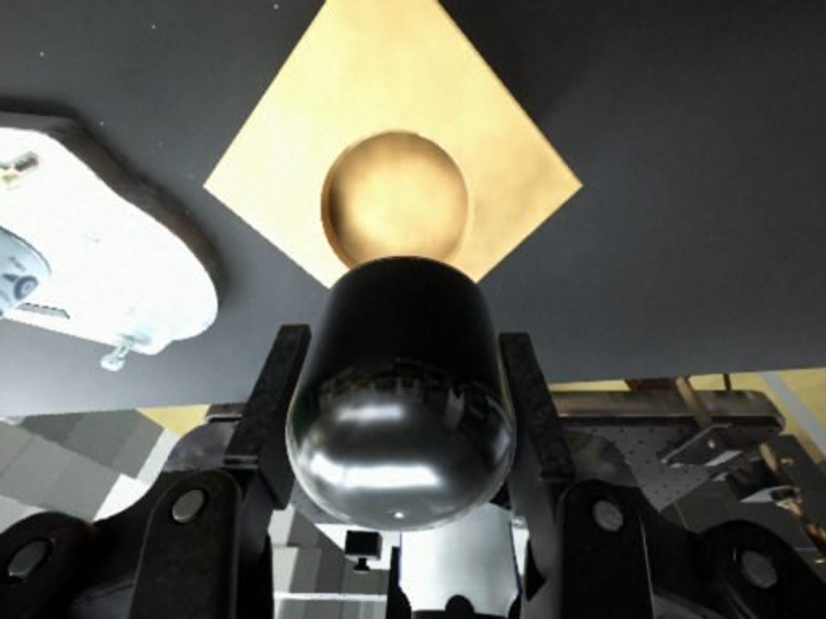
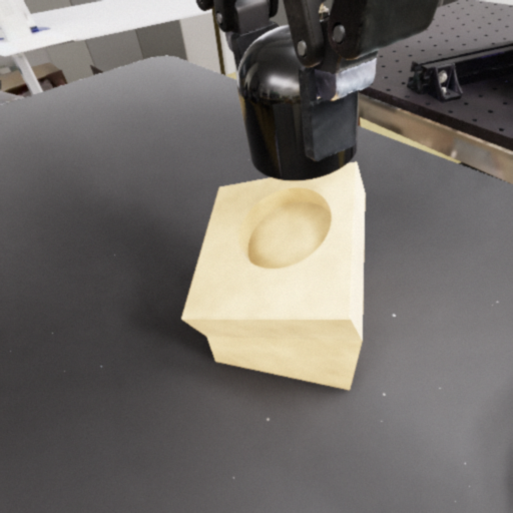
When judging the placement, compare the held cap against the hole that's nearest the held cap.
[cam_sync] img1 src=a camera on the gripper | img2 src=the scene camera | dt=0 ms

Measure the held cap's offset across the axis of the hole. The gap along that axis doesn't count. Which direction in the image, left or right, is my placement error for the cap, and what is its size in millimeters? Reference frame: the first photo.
Right, 6 mm
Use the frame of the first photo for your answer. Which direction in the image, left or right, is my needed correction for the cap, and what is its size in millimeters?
Left, 6 mm
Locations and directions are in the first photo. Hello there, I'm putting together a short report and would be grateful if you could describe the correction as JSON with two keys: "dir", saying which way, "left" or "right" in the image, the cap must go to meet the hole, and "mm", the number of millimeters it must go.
{"dir": "left", "mm": 6}
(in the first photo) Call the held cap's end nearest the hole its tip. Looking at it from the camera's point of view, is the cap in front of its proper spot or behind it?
behind
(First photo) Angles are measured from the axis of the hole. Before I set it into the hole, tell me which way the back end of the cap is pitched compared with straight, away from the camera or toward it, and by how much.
Away from the camera by 15.2°
